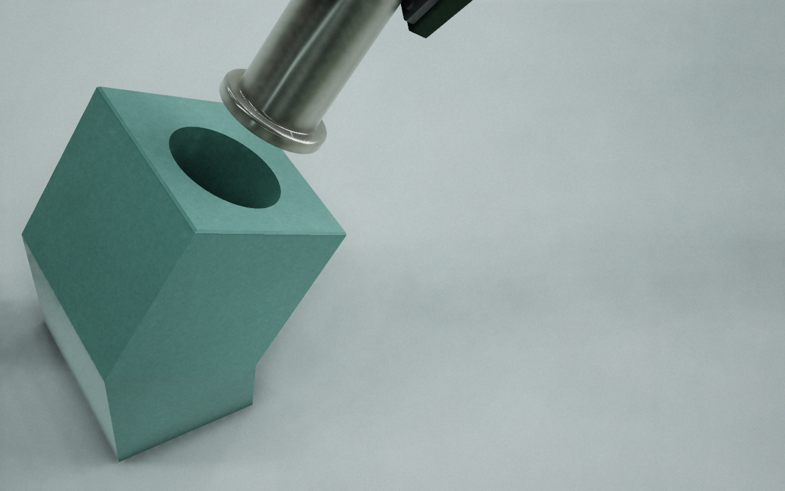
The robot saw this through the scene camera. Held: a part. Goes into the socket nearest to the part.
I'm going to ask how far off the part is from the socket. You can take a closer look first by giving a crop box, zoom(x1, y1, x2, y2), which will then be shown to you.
zoom(30, 0, 400, 370)
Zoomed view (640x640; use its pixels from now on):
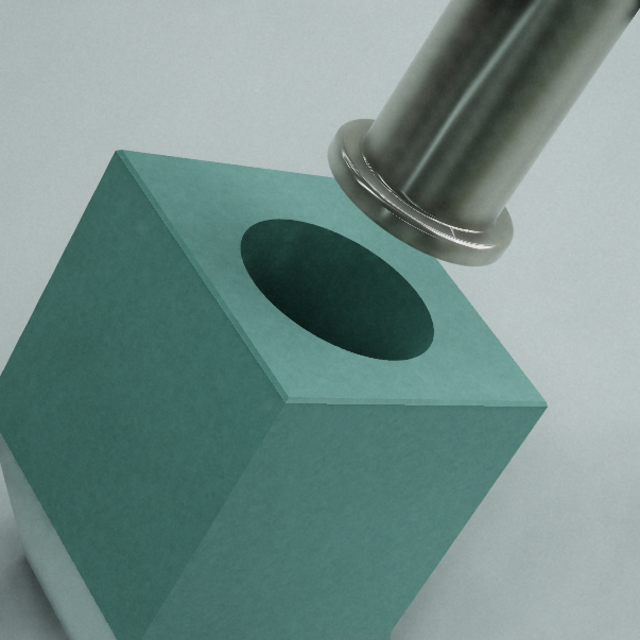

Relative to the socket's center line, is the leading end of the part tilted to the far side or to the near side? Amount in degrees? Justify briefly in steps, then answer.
If it were straight, the part would be seen about 65° from end-on
It's seen about 67° from end-on
Its rear end leans 67 - 65 = 2° to the far side, so its leading end points to the near side
So: 2° to the near side

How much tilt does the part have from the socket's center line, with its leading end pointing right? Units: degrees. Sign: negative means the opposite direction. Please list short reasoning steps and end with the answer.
Leading end at [415, 202]
30 mm back along its center line: [539, 11]
If it were straight, that would be at [533, 9]
The difference has a component of 6.6 px right
At about 8.37 px/mm, that's 6.6 / 8.37 = 0.8 mm
Its rear end leans asin(0.8 / 30) = 2° that way, so its leading end points left
So: -2
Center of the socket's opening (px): [339, 288]
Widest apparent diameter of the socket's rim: 217 px
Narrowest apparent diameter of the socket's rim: 101 px
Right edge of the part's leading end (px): [500, 257]
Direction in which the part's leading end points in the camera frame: [-0.55, 0.72, 0.43]
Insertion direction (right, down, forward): [-0.53, 0.72, 0.45]
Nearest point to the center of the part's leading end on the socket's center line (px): [398, 190]
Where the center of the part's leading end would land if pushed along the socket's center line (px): [355, 299]
